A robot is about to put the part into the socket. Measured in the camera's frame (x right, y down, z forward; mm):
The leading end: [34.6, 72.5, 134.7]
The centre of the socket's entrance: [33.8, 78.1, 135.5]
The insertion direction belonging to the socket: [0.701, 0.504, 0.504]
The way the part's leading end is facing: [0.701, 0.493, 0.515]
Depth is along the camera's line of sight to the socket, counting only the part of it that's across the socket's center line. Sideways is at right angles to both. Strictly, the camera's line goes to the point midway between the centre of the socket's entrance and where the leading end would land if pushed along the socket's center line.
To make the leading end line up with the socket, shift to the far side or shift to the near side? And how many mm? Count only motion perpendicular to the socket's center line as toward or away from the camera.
far side, 1.7 mm

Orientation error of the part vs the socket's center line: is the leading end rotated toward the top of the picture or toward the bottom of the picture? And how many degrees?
up, 1°

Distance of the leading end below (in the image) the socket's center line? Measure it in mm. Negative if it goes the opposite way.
-4.8
